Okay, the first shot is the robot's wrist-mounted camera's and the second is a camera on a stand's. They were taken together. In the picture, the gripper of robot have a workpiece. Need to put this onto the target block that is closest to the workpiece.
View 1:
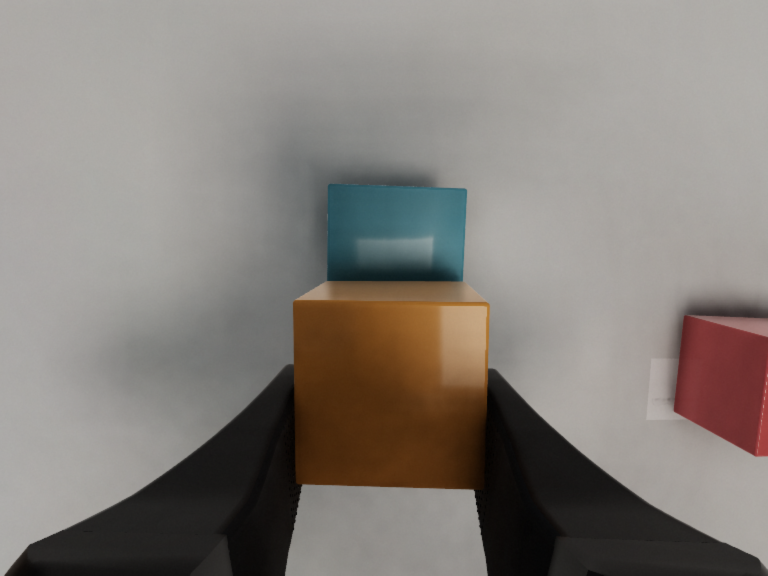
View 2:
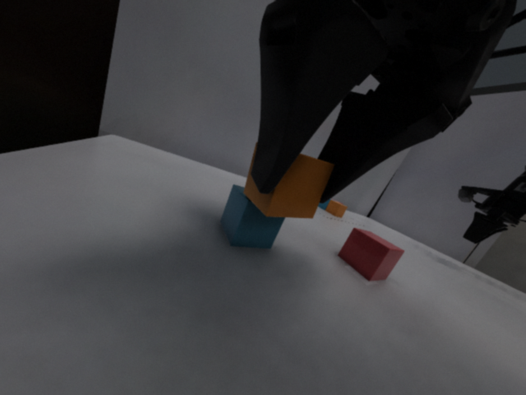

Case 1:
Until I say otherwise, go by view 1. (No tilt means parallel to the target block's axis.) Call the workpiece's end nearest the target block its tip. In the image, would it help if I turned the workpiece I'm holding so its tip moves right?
No

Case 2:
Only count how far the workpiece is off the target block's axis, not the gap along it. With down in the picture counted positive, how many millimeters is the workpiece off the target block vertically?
26.9 mm

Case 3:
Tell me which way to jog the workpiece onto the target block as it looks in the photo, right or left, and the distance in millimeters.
Right, 1.0 millimeters
